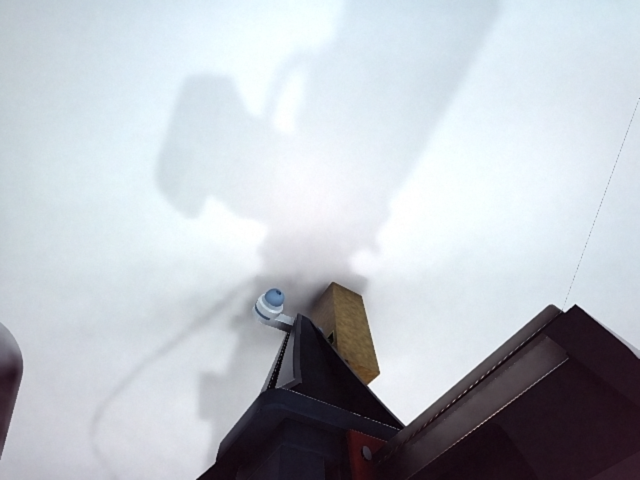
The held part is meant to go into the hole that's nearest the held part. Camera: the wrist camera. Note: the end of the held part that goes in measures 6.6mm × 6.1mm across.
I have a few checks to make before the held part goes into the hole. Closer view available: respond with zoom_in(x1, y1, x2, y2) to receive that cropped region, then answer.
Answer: zoom_in(260, 280, 360, 380)
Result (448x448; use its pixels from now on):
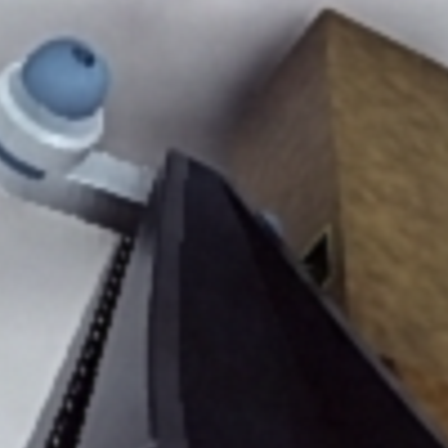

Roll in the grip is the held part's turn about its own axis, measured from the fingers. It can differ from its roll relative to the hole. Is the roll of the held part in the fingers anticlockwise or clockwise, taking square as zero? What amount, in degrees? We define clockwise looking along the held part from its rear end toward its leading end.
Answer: Unclear from this view: somewhere between 19° clockwise and 20° anticlockwise. A closer look or another angle would help.

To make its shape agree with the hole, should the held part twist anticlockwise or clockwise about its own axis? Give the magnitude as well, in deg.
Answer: Can't tell exactly from this view: somewhere between 11° clockwise and 27° anticlockwise. A closer look or another angle would help.

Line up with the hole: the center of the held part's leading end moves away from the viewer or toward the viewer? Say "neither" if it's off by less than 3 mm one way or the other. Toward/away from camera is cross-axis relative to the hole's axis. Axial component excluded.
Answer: neither

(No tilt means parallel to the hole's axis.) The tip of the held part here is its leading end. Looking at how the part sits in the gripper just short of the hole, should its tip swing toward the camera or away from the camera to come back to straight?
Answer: Its tip should swing 3° toward the camera.

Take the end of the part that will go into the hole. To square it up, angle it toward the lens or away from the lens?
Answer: Toward the lens
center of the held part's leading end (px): (269, 252)
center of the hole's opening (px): (314, 269)
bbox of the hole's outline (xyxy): [299, 230, 330, 308]
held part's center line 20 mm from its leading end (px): (133, 196)
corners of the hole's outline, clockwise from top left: (327, 230), (330, 276), (301, 308), (299, 261)
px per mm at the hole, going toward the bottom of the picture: 8.1
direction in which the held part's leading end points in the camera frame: [0.84, 0.46, 0.30]
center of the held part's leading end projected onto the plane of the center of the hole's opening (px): (320, 273)
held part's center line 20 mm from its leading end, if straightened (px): (131, 193)
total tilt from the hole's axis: 3°
